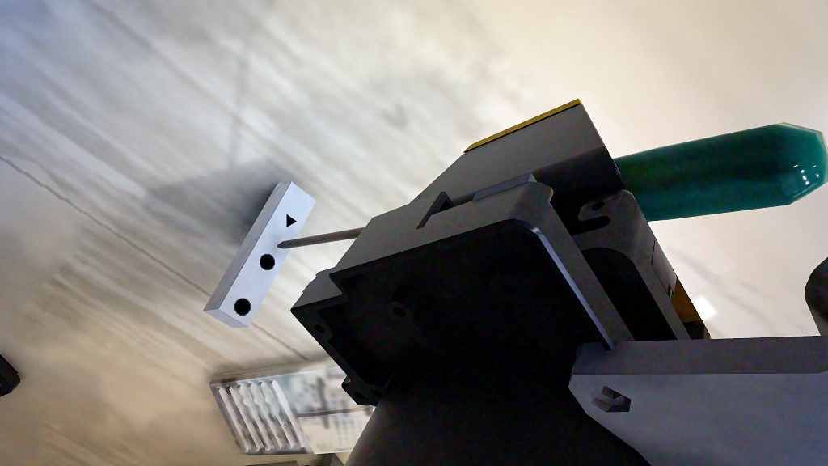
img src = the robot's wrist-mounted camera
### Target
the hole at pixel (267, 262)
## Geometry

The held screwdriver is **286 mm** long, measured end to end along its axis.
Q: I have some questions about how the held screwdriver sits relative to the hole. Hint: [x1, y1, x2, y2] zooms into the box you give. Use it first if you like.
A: [210, 210, 310, 310]
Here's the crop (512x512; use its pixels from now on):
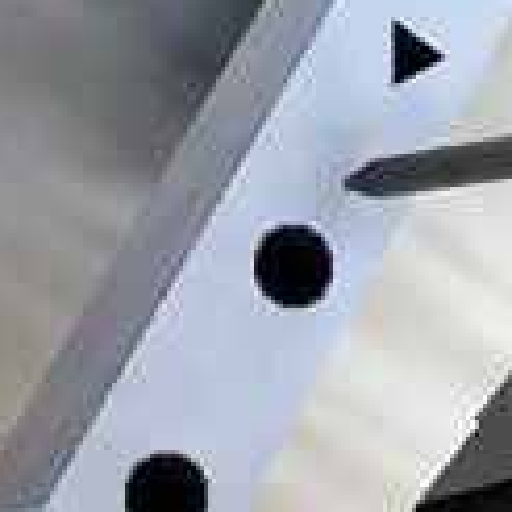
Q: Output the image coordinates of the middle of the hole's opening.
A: x=294, y=266
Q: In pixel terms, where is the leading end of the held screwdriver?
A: x=347, y=183
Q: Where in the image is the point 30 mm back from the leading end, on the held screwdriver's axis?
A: x=463, y=164
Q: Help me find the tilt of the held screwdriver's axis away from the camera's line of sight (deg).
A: 25°
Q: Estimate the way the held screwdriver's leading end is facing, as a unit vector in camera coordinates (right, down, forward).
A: [-0.63, 0.09, 0.77]
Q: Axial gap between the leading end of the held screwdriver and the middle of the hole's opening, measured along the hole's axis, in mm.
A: 1.2 mm
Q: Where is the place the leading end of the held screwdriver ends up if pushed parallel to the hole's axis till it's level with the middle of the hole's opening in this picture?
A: x=343, y=185
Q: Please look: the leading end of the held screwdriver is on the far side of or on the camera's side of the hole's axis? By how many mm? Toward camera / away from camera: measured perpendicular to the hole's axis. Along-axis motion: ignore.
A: far side, 9.0 mm
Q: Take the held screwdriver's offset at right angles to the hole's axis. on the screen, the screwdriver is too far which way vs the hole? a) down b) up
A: b
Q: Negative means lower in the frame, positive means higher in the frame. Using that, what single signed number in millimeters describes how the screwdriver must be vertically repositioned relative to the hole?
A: -8.0 mm
